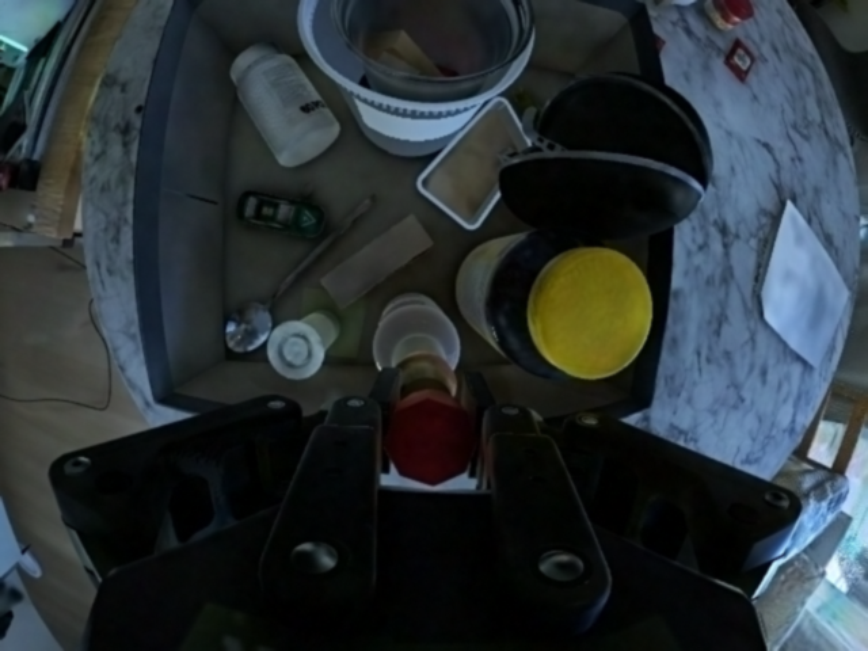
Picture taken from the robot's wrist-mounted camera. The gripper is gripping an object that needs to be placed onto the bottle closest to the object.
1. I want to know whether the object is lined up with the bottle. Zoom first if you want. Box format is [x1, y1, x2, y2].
[350, 340, 490, 480]
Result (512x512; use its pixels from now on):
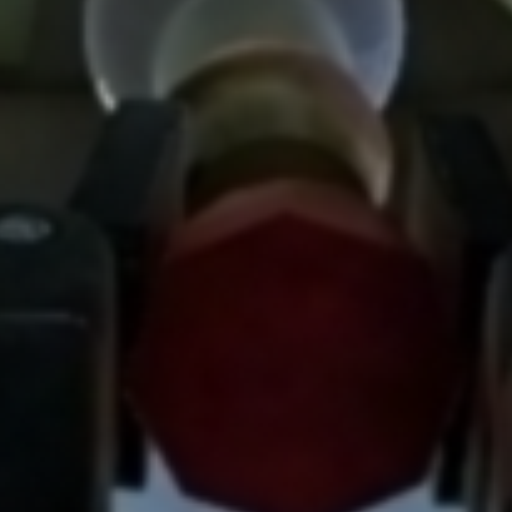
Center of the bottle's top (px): [279, 228]
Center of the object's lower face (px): [294, 323]
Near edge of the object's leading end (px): [269, 180]
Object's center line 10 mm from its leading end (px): [296, 360]
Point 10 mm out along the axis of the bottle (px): [286, 268]
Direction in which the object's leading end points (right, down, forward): [-0.02, -0.01, 1.00]
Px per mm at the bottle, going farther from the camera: 10.0
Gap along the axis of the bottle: 20.7 mm
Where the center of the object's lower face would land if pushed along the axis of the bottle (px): [278, 233]

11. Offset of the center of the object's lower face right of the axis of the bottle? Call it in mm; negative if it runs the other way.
-0.2

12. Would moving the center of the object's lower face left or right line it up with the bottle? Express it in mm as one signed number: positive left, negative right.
-0.2

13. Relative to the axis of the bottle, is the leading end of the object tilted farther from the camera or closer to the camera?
Farther

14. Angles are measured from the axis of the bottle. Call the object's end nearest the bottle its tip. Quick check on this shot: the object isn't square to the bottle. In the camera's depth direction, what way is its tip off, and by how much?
Away from the camera, 9°
